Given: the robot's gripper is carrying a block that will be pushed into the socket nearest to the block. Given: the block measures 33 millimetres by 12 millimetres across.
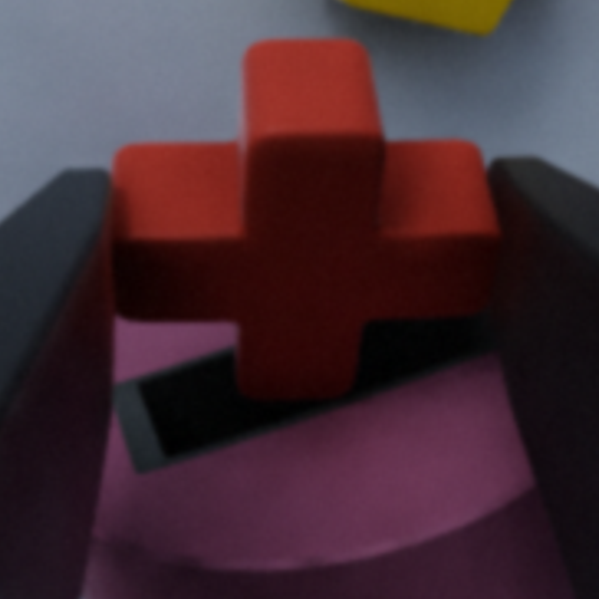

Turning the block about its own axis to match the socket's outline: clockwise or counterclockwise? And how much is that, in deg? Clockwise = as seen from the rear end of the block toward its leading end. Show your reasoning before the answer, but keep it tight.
Across its leading end, its midline runs from (236, 353) to (344, 351)
Matched to the socket, that would run from (238, 364) to (342, 341)
So it's rolled about 15° clockwise
So: counterclockwise, 15°
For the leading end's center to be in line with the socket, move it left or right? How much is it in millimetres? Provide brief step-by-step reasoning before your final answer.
Leading end at (291, 352), socket at (324, 361)
Gap along the axis ≈ 3.8 mm
Pushed straight in, it lands at (299, 385)
Its miss has a component of 30.8 px left
Scale that way ≈ 10.28 px/mm
Offset = 30.8 / 10.28 = 3.0 mm
So: right, 3.0 mm
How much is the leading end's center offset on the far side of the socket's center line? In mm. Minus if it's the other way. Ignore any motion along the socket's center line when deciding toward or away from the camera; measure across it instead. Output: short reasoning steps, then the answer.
Leading end at (291, 352), socket at (324, 361)
Gap along the axis ≈ 3.8 mm
Pushed straight in, it lands at (299, 385)
Its miss has a component of 17.9 px towards the camera
Scale that way ≈ 5.3 px/mm
Offset = 17.9 / 5.3 = 3.4 mm
So: -3.4
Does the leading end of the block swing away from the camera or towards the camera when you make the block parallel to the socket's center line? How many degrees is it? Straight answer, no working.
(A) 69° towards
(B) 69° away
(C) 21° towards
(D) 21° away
C
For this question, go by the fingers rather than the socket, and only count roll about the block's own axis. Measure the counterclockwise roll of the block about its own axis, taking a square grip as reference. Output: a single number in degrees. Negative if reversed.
-1
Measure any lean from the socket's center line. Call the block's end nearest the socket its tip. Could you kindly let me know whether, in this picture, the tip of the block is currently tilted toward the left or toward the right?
The tip is tilted toward the left.
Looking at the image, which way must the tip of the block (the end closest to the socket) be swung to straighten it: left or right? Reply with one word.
right
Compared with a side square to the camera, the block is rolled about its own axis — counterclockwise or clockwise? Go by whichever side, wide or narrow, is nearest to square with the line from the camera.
counterclockwise
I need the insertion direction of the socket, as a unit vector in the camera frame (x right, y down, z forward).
[0.25, 0.93, 0.26]
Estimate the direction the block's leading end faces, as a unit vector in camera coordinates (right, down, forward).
[0.02, 0.81, 0.59]
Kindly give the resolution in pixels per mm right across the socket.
10.2
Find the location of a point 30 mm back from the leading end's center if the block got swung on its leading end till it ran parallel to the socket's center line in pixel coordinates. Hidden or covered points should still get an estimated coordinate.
(218, 59)
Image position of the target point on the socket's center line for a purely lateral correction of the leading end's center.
(317, 328)
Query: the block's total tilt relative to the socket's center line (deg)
24°
